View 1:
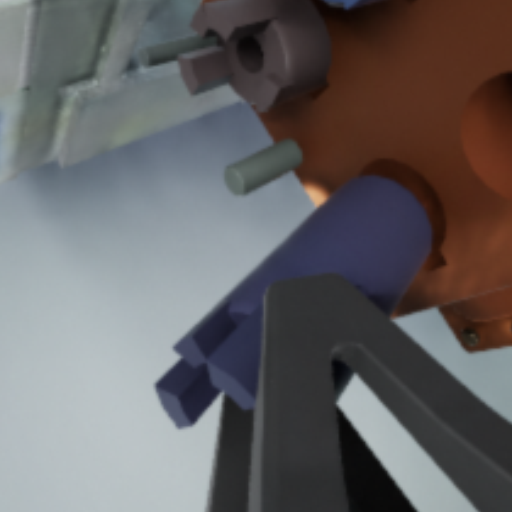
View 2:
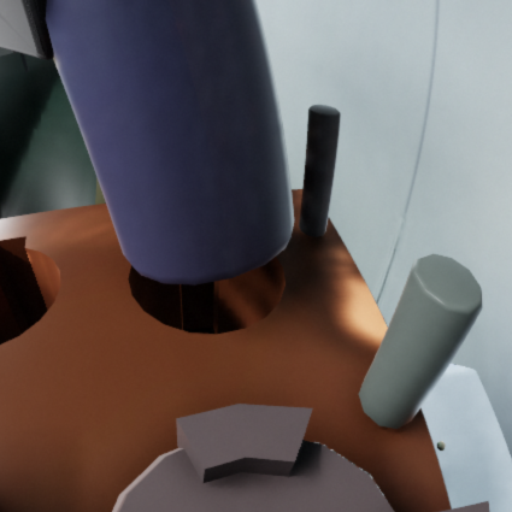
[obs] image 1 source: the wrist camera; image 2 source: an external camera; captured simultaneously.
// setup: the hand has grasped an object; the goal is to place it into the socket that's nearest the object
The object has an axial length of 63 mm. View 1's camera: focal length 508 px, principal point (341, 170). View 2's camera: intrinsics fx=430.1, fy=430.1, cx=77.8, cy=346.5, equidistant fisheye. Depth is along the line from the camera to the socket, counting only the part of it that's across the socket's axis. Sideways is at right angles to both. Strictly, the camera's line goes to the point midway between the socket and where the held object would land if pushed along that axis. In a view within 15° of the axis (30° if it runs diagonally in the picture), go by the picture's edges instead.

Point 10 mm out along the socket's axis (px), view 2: (203, 220)
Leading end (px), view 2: (208, 238)
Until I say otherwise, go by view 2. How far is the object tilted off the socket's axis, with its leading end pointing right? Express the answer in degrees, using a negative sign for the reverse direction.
8.8
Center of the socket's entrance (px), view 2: (205, 265)
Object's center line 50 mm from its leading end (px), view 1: (263, 365)
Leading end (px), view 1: (380, 222)
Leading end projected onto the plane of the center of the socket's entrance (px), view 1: (397, 209)
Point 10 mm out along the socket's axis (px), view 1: (380, 233)
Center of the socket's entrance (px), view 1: (402, 215)
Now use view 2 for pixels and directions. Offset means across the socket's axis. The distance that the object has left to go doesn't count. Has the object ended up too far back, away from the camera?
No
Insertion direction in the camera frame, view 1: [0.64, -0.38, 0.66]
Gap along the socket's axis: 7.6 mm
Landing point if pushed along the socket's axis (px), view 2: (209, 272)
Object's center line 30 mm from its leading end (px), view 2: (164, 62)
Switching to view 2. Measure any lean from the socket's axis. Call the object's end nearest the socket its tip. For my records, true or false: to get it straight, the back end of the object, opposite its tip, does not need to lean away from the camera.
True
